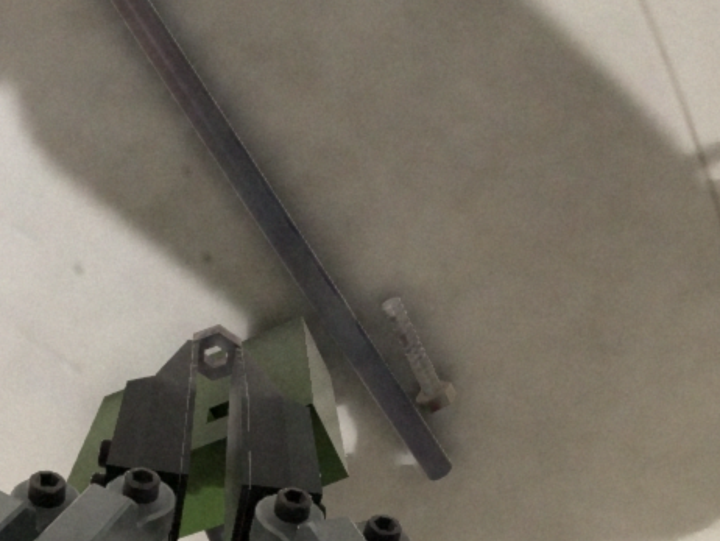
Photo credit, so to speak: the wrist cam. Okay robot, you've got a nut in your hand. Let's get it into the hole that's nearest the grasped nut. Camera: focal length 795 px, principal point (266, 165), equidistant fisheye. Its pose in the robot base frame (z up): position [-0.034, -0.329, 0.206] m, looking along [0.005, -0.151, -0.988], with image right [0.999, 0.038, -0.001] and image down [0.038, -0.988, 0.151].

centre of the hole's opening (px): (239, 403)
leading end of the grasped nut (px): (225, 372)
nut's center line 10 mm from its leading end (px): (207, 335)
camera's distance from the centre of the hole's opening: 18.5 cm
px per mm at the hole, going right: 4.4
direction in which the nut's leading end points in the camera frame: [0.37, 0.89, 0.25]
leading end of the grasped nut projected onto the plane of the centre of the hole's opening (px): (242, 406)
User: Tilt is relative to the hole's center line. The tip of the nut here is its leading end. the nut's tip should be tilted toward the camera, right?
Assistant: yes
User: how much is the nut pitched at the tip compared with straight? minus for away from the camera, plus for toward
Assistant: -7°
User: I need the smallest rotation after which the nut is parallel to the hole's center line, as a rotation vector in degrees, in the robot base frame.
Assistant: [-6, -3, 2]
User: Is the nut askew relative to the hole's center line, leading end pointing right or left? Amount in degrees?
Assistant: left, 1 degree
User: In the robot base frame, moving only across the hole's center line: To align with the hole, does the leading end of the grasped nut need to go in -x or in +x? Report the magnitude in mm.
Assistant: -x, 0.8 mm
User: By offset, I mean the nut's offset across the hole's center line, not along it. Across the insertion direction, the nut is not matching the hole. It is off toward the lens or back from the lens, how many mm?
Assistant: Toward the lens, 2.5 mm.
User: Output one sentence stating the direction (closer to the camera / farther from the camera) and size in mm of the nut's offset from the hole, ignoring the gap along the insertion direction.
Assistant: The nut is 2.5 mm closer to the camera.
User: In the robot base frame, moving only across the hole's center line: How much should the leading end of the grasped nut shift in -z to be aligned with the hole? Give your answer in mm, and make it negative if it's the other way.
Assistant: 2.4
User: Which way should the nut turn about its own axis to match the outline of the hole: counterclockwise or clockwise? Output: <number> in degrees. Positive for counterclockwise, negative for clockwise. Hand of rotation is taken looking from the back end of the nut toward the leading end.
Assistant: 1
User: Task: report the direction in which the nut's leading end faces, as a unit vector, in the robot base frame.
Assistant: [0.41, -0.91, -0.11]
